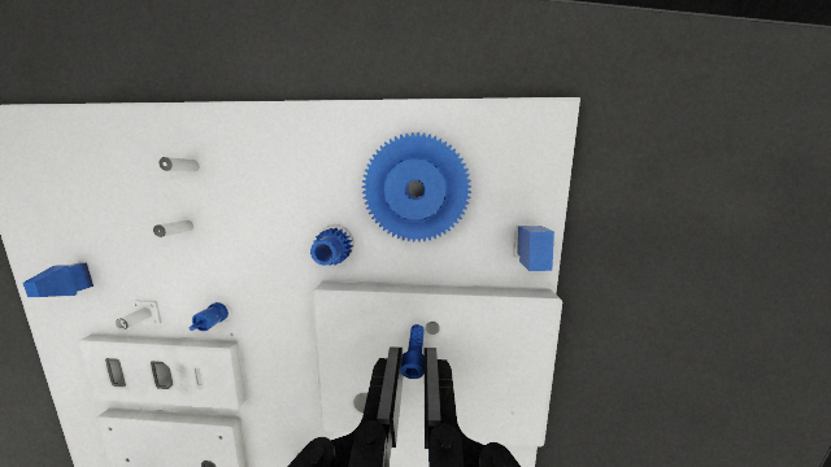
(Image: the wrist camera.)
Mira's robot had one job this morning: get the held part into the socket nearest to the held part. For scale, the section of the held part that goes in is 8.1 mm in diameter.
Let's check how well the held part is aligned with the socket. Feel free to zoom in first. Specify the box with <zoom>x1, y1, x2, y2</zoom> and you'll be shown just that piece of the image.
<zoom>340, 280, 470, 410</zoom>
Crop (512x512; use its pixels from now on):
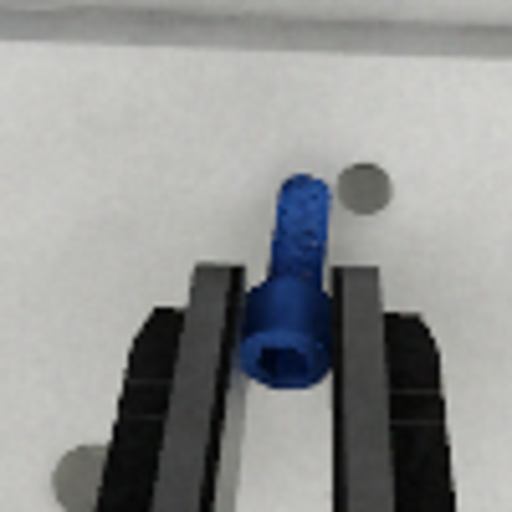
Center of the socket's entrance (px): (363, 189)
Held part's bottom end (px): (305, 190)
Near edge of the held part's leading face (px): (306, 171)
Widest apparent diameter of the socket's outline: 57 px
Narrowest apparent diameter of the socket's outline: 51 px
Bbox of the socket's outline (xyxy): [335, 163, 392, 215]
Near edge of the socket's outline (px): (365, 163)
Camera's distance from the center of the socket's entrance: 17.3 cm
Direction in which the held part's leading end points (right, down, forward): [0.10, -0.47, 0.87]
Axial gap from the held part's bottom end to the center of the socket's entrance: 2.1 mm
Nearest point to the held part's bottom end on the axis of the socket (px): (363, 196)
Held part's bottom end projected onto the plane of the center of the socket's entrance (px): (306, 183)
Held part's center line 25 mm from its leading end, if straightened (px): (293, 296)
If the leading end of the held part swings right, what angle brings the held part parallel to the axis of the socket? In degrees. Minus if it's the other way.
-1.2
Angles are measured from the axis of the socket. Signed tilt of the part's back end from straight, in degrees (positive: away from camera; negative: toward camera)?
+16.9°
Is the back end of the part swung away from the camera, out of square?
Yes
